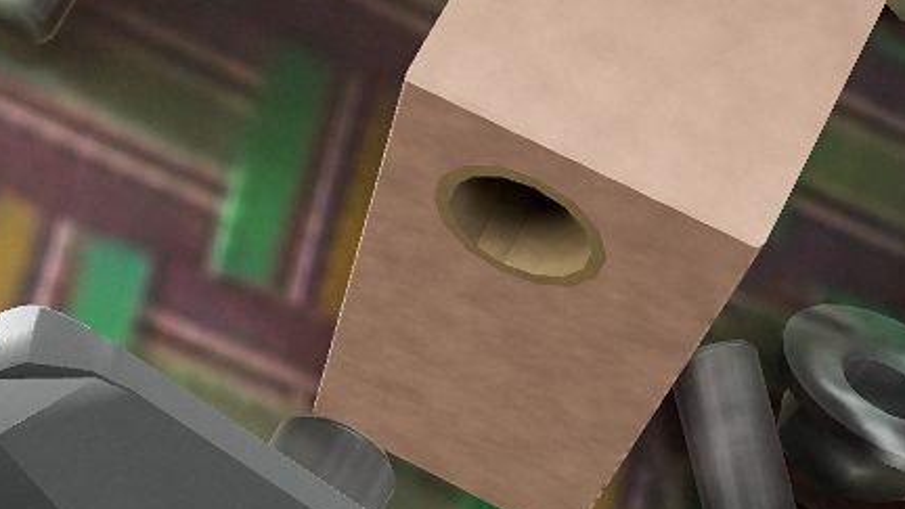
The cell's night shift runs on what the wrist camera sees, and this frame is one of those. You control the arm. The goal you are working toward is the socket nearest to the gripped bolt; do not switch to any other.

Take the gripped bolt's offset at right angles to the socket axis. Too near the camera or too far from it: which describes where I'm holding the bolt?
Too near the camera.
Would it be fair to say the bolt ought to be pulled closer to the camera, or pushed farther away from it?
pushed
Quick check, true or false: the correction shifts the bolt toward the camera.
False
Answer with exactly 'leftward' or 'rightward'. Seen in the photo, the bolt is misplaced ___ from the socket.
leftward
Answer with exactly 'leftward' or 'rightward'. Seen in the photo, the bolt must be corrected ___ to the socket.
rightward
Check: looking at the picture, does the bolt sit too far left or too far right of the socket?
Too far left
